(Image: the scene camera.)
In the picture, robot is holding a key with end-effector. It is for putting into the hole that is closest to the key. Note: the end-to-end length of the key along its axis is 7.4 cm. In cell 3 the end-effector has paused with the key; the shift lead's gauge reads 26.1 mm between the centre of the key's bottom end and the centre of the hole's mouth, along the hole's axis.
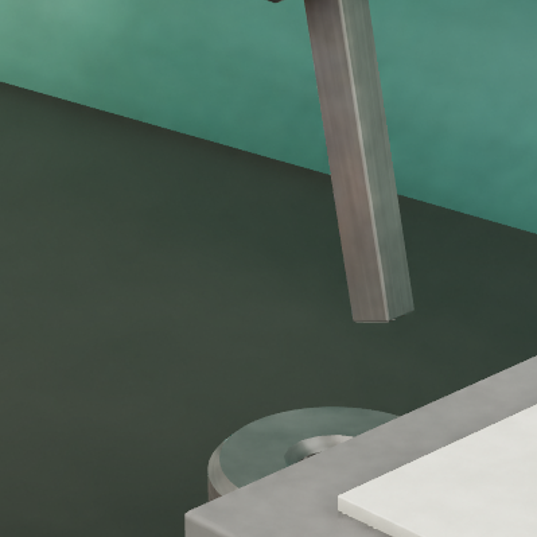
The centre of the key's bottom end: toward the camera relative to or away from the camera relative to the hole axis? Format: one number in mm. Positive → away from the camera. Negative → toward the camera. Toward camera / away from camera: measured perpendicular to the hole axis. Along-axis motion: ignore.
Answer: 2

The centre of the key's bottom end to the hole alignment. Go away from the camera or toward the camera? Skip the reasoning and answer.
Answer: toward

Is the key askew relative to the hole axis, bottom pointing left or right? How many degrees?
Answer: right, 9 deg

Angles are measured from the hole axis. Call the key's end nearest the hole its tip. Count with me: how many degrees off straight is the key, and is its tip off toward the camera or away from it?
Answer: 13 degrees, toward the camera.

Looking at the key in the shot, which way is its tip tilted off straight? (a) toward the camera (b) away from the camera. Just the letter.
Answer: a

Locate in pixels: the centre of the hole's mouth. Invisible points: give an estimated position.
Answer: [335, 458]

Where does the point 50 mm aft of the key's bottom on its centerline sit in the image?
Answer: [339, 23]

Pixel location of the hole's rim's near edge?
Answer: [334, 480]

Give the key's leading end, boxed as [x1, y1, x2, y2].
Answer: [351, 311, 416, 323]

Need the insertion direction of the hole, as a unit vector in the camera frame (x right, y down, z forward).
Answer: [-0.01, 0.88, 0.47]

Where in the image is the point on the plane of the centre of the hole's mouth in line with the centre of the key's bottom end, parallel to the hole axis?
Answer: [381, 455]

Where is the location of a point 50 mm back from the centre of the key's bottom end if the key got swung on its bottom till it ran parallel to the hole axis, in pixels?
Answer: [389, 35]
